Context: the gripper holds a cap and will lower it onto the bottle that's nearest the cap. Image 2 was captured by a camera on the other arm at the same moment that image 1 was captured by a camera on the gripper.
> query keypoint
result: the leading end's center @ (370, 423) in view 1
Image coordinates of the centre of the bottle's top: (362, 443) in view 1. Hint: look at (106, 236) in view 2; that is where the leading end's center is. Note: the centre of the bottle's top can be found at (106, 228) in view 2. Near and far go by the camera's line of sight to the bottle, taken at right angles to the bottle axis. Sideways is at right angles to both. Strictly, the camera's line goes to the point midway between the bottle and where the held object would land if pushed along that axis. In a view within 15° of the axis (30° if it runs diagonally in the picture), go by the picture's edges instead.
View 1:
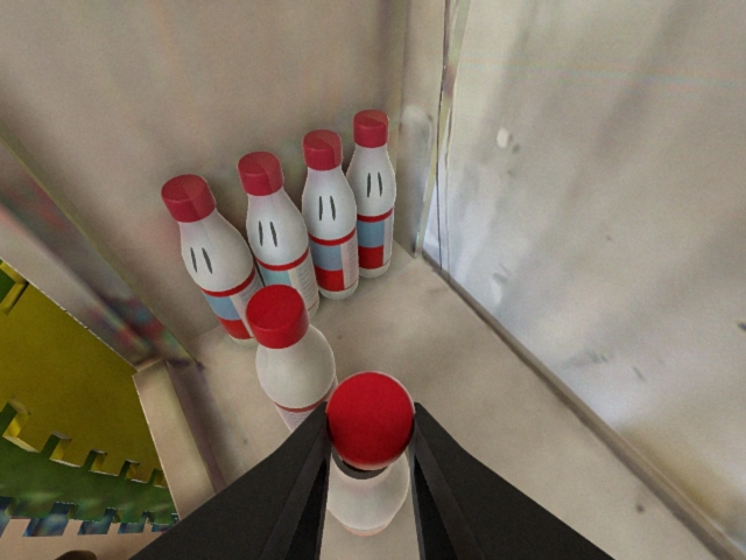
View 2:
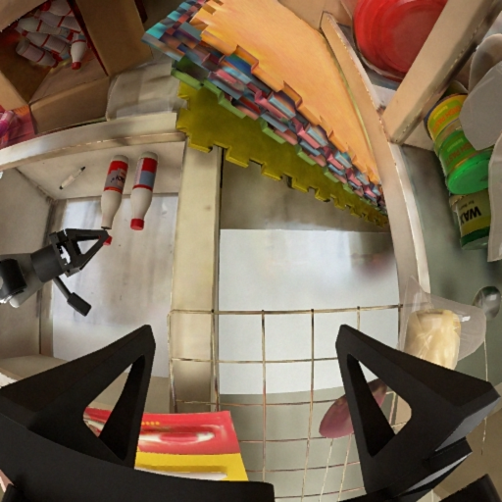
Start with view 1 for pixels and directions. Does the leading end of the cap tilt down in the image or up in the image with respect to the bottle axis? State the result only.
Up
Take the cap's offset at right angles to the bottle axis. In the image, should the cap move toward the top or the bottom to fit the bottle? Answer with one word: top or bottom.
bottom
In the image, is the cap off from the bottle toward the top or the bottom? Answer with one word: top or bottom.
top
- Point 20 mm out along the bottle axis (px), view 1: (362, 425)
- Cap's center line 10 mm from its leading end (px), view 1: (370, 417)
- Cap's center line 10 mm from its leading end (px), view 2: (104, 241)
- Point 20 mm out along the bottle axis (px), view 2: (104, 238)
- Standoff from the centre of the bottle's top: 1.4 cm
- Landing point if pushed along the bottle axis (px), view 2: (107, 228)
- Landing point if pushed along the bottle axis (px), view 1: (369, 435)
